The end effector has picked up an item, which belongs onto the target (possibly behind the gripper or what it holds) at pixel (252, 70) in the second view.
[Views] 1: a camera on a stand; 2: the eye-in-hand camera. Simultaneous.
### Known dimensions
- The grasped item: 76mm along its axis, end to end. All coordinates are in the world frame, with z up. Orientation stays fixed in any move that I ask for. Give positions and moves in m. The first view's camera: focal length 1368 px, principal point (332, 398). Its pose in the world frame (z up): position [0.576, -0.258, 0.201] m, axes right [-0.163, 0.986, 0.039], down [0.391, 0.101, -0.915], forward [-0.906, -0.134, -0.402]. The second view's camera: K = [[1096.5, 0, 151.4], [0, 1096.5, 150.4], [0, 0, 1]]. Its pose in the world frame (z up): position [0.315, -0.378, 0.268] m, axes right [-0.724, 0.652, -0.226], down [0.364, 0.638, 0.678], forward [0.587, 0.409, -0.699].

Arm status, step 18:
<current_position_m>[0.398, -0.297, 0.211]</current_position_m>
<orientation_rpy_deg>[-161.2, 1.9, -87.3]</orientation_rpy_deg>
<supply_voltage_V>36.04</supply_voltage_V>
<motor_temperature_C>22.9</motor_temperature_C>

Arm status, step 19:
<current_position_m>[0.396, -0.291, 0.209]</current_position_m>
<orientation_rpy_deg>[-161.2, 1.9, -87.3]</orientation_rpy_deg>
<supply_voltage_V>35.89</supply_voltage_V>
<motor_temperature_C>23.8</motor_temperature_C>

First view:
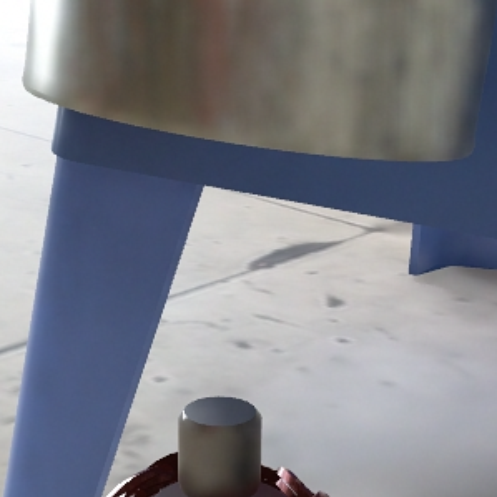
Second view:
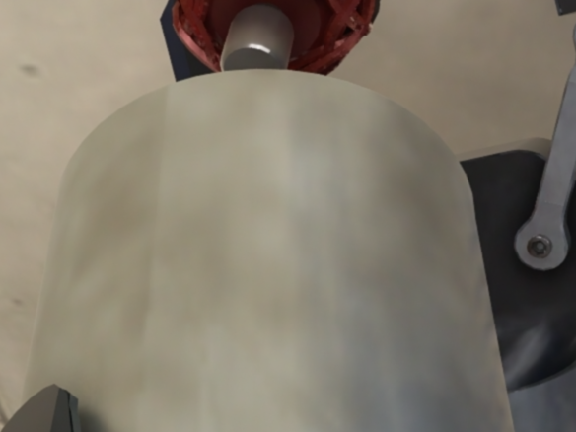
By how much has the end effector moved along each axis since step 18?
[-0.002, 0.006, -0.002]

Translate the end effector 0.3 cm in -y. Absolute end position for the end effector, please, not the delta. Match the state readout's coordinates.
[0.396, -0.294, 0.209]

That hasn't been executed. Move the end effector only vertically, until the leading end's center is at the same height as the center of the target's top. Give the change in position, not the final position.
[0.000, 0.000, -0.039]
